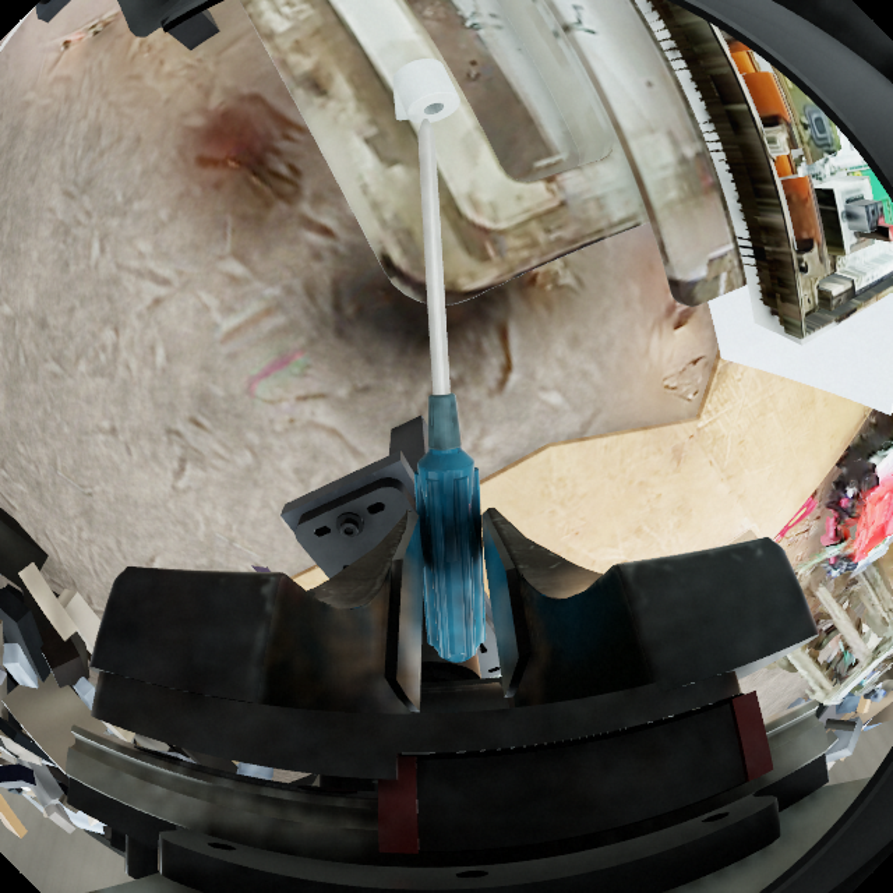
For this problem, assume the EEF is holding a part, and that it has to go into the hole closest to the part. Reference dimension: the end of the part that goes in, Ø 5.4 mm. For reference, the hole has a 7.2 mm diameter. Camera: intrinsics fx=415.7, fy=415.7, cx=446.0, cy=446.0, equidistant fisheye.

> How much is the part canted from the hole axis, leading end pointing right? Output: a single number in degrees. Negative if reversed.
15
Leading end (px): (425, 118)
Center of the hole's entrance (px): (433, 108)
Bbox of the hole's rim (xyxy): [423, 102, 444, 114]
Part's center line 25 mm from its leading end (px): (428, 182)
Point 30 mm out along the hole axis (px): (463, 179)
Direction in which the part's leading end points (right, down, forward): [-0.05, -0.97, -0.25]
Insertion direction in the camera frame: [-0.32, -0.92, -0.22]
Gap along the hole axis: 3.2 mm
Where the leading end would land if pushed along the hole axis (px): (422, 111)
